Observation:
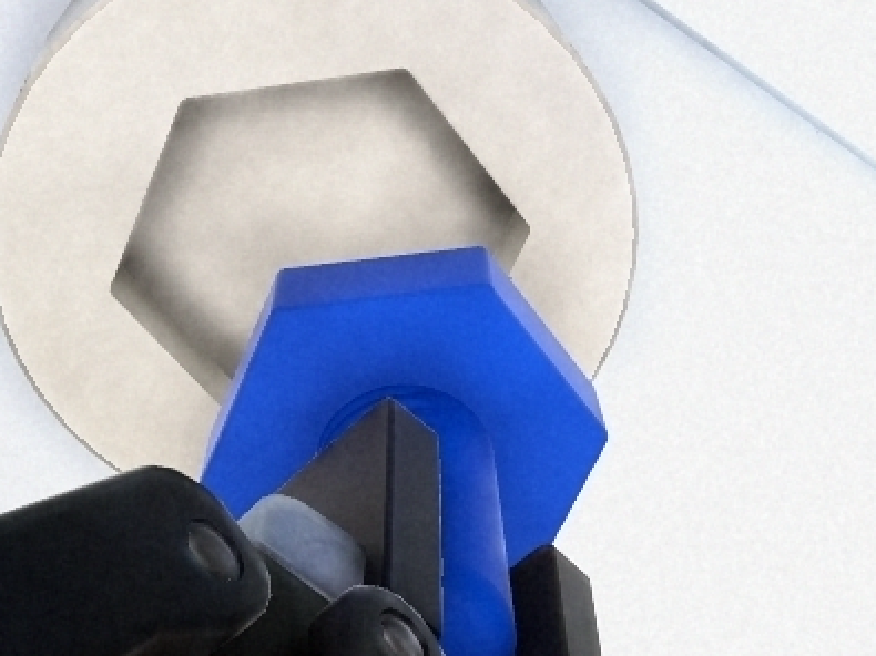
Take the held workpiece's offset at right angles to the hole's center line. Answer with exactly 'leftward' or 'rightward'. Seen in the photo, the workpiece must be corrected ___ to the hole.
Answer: leftward
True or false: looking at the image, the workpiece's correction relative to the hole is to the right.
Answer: False
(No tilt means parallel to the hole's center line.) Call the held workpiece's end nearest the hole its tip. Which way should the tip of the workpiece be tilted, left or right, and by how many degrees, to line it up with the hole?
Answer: Left, 4 degrees
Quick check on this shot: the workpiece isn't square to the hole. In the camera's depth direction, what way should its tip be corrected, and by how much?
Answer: Toward the camera, 2°
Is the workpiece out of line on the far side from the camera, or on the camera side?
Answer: On the far side from the camera, 17 mm.
